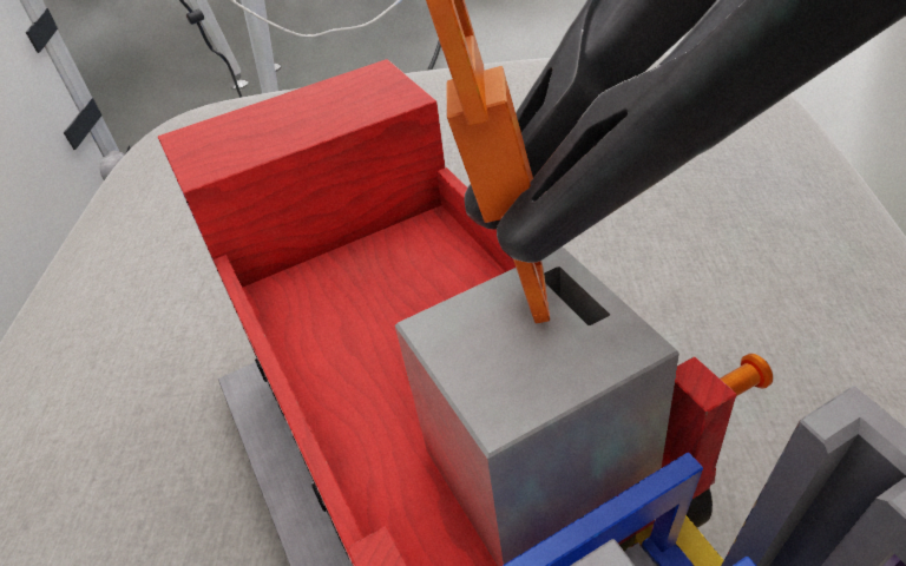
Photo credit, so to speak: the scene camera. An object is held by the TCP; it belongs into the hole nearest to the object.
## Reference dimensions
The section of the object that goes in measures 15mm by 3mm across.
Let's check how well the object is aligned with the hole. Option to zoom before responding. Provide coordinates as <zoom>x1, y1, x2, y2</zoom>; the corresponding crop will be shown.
<zoom>290, 0, 700, 410</zoom>
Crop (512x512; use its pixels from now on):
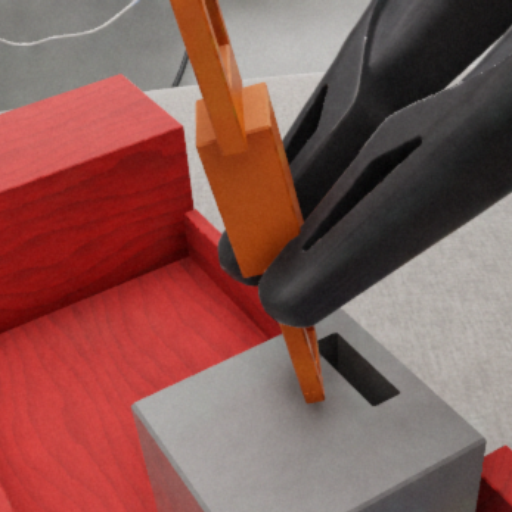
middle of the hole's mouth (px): [354, 367]
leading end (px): [311, 366]
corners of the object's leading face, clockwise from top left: [298, 334], [316, 330], [325, 401], [306, 405]
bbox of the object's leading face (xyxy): [298, 330, 325, 405]
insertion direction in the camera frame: [0.12, 0.72, 0.68]
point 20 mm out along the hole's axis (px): [354, 268]
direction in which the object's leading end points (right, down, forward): [0.29, 0.65, 0.71]
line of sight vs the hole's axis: 45.4°
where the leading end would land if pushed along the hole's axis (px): [311, 374]
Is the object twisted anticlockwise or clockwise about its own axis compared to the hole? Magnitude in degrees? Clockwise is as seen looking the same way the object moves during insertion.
clockwise, 28.8°
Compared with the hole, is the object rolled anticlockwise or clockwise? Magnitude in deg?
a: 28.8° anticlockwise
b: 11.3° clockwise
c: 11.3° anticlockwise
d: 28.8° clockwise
d
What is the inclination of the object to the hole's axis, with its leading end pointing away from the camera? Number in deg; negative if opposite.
5.0
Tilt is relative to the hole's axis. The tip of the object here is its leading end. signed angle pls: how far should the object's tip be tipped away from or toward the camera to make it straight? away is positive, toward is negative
-5.0°
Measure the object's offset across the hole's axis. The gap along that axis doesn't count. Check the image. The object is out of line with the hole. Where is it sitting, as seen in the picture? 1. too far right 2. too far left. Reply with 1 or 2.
2
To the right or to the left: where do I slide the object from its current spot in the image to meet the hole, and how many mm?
To the right, 6.6 mm
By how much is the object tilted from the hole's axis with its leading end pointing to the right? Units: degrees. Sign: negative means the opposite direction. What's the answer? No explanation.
9.6
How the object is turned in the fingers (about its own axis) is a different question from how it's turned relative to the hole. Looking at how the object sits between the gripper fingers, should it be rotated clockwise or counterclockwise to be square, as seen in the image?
Counterclockwise
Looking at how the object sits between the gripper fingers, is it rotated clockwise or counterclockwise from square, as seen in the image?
Clockwise
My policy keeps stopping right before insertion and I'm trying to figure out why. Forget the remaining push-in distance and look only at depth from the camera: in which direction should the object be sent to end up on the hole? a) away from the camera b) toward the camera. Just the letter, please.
a
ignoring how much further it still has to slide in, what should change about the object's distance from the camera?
make it farther
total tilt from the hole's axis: 10.8°
